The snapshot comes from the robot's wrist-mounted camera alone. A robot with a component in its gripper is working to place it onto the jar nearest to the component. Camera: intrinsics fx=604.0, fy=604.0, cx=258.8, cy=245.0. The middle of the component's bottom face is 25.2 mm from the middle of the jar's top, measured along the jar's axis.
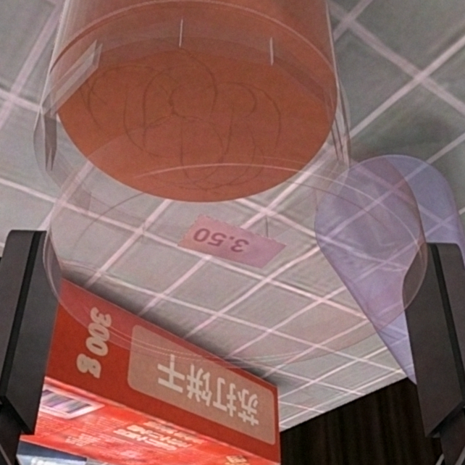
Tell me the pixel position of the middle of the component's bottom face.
[237, 250]

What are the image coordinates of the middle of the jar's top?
[196, 168]

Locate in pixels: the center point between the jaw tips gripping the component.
[237, 242]

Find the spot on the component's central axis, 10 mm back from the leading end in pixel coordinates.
[237, 286]

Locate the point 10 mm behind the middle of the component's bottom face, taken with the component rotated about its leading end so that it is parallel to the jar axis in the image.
[238, 287]

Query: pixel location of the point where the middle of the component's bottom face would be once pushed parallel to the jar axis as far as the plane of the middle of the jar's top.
[236, 168]

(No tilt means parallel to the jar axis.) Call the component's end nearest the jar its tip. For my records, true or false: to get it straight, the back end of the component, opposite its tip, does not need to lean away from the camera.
False

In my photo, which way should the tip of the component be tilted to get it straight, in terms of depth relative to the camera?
Toward the camera

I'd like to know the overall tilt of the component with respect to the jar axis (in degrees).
2°
